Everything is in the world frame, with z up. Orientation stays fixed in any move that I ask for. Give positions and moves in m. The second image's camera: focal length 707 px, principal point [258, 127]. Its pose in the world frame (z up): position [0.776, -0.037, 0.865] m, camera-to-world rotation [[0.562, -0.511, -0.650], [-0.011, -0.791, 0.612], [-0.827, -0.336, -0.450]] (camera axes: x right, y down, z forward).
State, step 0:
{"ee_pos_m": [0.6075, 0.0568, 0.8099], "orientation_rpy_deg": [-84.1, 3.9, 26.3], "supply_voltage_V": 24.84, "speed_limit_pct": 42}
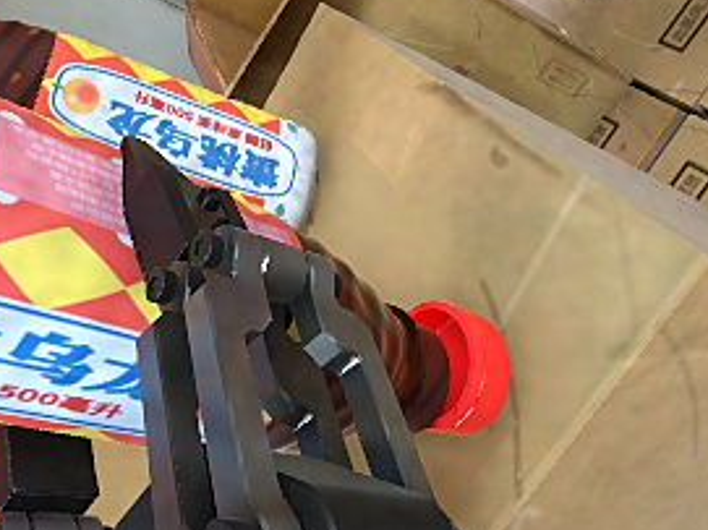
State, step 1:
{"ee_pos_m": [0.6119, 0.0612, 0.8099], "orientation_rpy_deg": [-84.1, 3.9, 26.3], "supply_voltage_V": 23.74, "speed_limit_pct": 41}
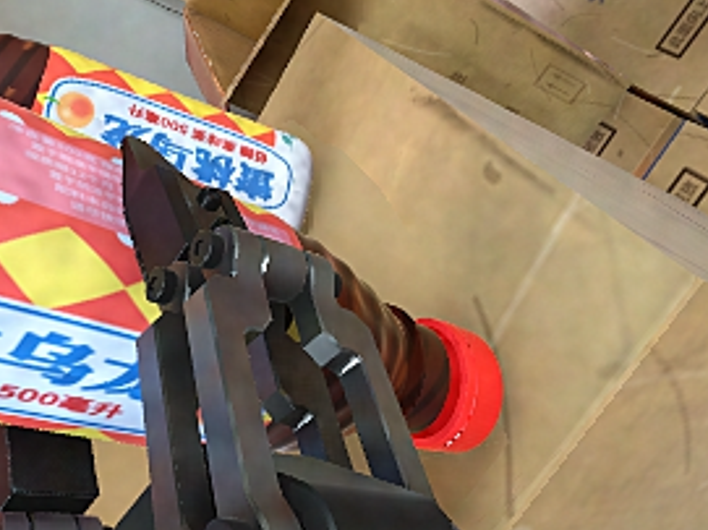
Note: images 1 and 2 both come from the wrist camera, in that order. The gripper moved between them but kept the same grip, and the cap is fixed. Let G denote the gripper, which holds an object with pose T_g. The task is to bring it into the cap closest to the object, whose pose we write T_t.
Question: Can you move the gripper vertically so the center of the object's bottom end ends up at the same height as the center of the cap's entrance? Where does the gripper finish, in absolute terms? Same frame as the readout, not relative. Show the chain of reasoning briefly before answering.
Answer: Now at [0.6119, 0.0612, 0.8099]
Move by [0.0000, 0.0000, -0.0054]
x: 0.6119 + 0.0000 = 0.6119
y: 0.0612 + 0.0000 = 0.0612
z: 0.8099 - 0.0054 = 0.8045
Final answer: [0.6119, 0.0612, 0.8045]

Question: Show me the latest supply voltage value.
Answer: 23.74 V

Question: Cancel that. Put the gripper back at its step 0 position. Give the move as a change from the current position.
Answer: [-0.0044, -0.0044, 0.0000]

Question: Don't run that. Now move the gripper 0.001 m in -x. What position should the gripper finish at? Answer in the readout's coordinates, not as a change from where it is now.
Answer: [0.6109, 0.0612, 0.8099]
